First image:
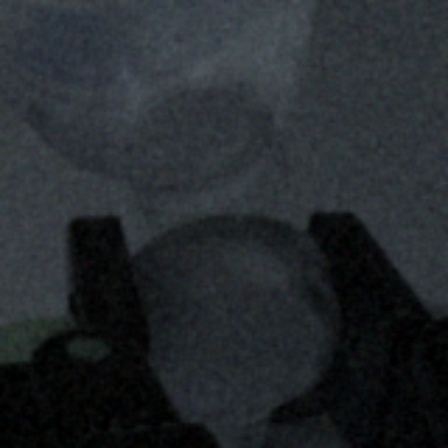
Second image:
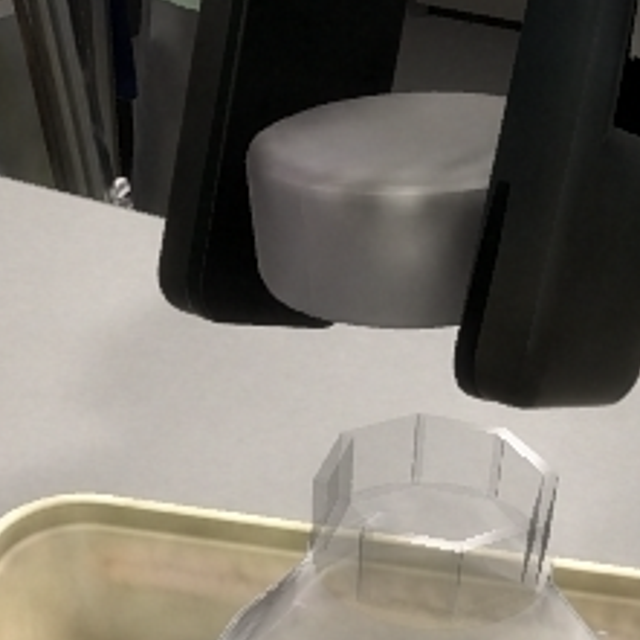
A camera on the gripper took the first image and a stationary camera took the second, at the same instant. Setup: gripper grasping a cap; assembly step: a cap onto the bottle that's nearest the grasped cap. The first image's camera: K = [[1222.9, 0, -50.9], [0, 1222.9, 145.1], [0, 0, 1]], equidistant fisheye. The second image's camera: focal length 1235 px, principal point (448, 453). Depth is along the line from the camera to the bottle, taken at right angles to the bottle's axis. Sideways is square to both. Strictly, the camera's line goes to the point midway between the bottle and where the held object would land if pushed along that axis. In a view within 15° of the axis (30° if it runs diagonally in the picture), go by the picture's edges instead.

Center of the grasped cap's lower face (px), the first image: (220, 286)
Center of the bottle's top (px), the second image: (438, 476)
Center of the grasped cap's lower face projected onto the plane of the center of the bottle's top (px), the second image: (408, 453)

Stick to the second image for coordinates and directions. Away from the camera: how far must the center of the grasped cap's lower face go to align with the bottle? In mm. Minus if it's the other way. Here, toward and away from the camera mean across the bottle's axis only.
-3.8

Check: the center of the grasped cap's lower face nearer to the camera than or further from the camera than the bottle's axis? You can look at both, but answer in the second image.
Further
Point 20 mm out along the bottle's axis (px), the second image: (455, 288)
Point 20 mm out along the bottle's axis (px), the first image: (252, 287)
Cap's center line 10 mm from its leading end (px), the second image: (417, 157)
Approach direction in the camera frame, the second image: [-0.08, 0.84, 0.53]
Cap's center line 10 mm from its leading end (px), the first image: (231, 345)
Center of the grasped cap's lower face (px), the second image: (422, 264)
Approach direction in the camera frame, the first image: [-0.09, -0.64, 0.76]
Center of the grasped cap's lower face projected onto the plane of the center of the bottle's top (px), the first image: (185, 186)

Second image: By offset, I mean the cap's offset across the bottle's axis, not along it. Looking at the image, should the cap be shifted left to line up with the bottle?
No

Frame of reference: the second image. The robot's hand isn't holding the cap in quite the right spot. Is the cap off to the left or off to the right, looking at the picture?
It's off to the left.
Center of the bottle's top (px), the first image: (215, 190)

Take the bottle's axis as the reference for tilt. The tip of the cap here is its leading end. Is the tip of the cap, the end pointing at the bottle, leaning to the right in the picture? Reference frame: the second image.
Yes

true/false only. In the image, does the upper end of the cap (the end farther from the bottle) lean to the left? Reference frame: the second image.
true
